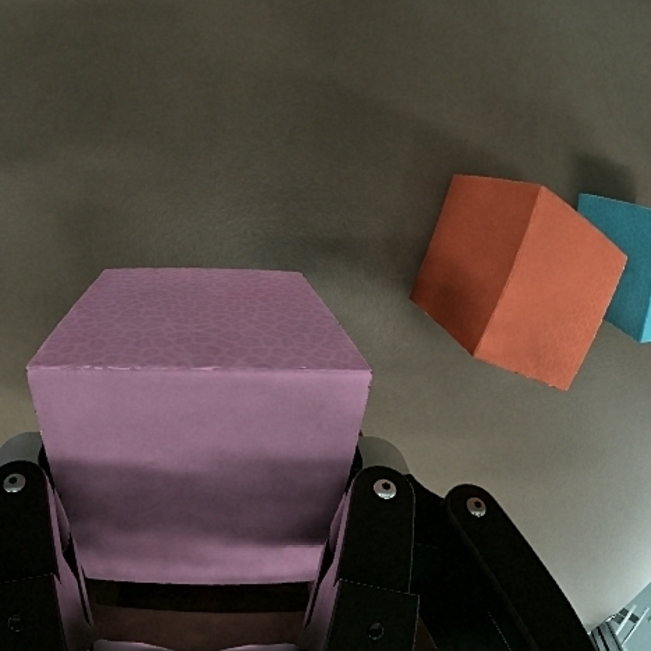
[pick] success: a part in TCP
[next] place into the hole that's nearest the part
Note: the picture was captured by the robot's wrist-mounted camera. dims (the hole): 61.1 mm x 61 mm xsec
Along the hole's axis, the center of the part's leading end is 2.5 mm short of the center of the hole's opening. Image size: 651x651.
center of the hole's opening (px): (216,523)
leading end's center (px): (201,503)
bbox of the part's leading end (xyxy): [85, 439, 315, 583]
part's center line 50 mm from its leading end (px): (203,357)
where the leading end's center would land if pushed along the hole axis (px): (201,508)

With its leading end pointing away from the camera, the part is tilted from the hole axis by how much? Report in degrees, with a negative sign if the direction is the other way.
1

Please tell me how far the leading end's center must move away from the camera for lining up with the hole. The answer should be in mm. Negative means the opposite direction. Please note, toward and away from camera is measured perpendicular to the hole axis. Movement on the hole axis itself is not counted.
-6

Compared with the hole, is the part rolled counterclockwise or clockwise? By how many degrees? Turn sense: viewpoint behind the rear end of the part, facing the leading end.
counterclockwise, 2 degrees

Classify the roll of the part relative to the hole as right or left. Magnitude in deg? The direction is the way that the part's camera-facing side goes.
right, 2 degrees
